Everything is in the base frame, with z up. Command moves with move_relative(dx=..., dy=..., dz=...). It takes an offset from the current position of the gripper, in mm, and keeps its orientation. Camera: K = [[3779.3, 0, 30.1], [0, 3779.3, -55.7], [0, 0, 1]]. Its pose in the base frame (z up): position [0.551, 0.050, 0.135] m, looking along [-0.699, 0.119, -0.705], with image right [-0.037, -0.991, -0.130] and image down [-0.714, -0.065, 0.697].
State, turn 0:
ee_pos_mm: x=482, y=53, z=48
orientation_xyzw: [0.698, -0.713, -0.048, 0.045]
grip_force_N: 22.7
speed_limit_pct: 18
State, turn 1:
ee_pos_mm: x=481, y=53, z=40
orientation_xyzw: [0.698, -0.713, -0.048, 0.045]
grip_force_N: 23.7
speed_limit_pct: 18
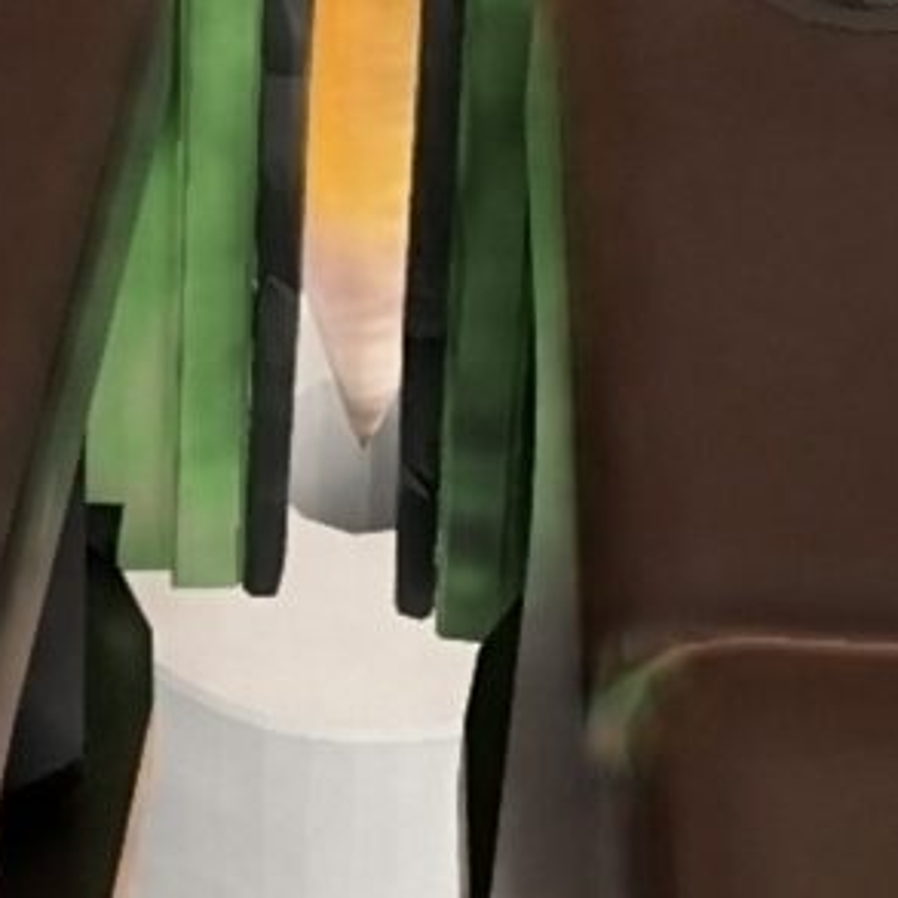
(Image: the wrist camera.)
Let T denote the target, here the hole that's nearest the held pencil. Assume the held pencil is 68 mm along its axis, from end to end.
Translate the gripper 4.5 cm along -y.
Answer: move_relative(dx=0, dy=-45, dz=0)
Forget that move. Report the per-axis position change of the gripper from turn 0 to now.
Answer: x=-1, y=0, z=-8
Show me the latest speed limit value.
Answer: 18%
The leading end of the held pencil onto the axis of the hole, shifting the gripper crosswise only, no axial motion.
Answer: move_relative(dx=0, dy=0, dz=-7)
